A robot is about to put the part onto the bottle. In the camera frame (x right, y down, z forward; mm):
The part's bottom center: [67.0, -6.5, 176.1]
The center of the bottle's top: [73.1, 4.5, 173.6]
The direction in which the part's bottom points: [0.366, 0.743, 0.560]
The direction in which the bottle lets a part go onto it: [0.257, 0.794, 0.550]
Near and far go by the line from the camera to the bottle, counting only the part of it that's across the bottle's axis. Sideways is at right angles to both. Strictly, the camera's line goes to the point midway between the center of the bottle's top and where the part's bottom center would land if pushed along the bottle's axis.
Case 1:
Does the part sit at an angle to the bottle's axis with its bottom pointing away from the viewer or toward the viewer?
Away
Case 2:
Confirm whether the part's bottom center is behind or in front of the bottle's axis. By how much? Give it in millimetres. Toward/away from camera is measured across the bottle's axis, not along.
Behind, 6.9 mm
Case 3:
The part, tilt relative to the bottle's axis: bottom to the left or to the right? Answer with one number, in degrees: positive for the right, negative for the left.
6
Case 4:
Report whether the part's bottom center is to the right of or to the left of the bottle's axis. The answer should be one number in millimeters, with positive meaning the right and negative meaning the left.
-6.1
